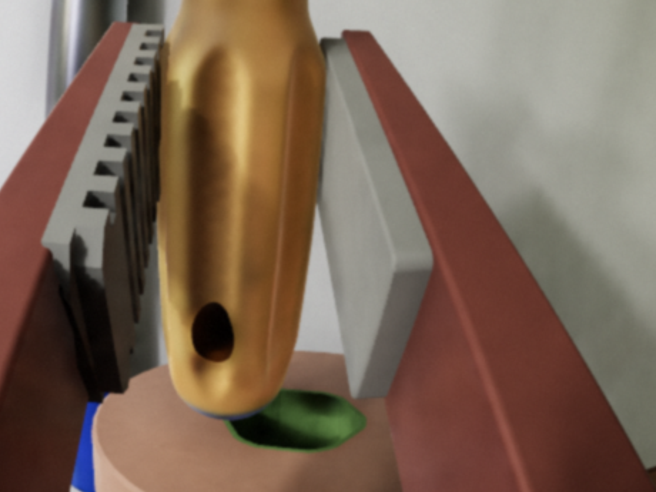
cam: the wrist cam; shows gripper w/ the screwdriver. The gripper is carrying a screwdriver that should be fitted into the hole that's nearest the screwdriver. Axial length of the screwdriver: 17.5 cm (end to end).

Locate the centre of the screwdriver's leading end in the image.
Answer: (226, 397)
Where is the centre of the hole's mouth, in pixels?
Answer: (293, 417)
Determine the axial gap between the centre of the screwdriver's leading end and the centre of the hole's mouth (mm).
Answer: 5 mm
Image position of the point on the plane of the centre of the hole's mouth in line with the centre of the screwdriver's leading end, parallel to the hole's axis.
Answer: (225, 425)
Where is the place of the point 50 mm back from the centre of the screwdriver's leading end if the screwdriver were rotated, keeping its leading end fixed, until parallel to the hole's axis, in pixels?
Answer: (236, 78)
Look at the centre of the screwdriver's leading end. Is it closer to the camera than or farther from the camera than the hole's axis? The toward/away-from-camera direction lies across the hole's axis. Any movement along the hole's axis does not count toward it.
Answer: closer
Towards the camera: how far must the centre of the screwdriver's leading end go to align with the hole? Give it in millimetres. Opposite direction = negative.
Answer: -4
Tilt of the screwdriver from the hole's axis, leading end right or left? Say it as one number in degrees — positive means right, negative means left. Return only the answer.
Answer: -2
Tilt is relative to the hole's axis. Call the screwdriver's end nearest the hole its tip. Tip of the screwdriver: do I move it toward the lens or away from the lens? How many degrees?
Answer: Toward the lens, 17°
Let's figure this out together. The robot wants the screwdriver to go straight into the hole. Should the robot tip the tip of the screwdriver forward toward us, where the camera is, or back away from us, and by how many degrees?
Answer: Forward toward us, 17 degrees.
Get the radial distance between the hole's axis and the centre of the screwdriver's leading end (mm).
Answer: 11 mm
